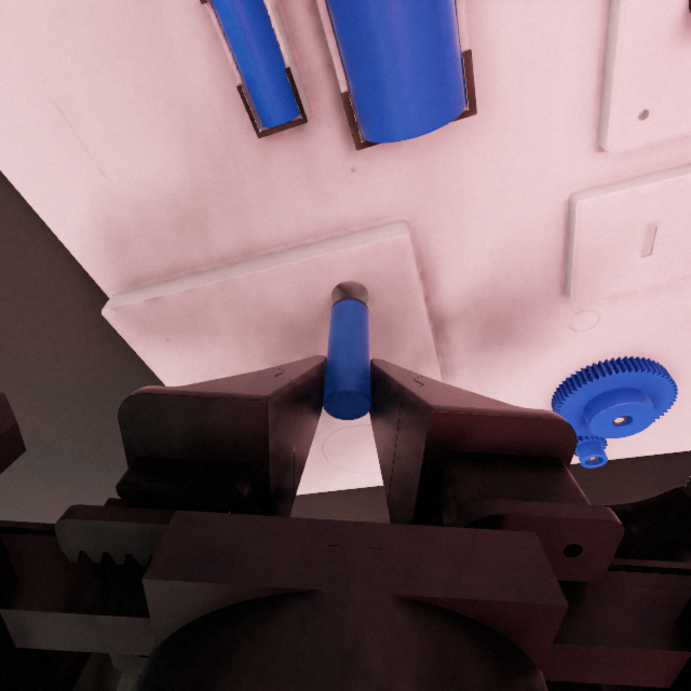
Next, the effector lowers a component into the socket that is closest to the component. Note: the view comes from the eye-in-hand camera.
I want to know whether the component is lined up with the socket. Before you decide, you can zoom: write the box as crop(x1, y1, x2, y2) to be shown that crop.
crop(250, 230, 470, 450)
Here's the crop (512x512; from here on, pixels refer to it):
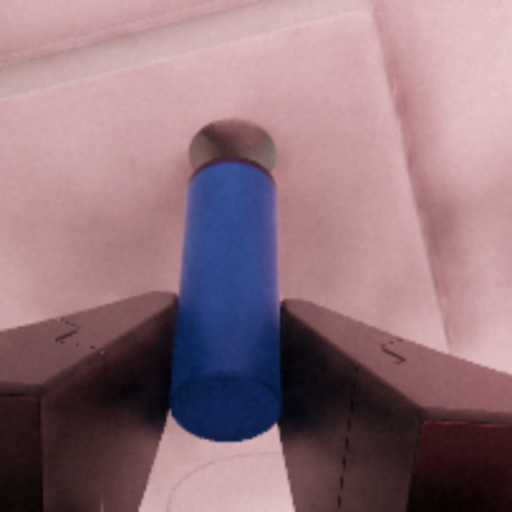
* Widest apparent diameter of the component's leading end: 91 px
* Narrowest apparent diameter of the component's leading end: 70 px

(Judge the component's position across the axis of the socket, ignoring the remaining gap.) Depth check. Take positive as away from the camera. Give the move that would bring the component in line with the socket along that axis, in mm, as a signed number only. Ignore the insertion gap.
+5

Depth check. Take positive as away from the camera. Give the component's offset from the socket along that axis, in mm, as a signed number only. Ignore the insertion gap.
-5
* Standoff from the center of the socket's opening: 16 mm
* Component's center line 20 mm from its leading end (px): (230, 268)
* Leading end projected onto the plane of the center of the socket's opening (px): (234, 135)

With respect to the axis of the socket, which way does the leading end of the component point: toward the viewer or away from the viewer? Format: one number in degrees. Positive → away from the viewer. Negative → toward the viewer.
0

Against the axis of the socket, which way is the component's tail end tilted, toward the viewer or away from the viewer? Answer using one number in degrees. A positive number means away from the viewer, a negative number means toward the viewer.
0
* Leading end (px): (231, 190)

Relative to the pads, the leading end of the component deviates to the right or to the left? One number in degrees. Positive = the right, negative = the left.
-1
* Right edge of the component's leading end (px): (277, 192)
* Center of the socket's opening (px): (232, 155)
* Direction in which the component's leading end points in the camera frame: [0.02, -0.69, 0.73]
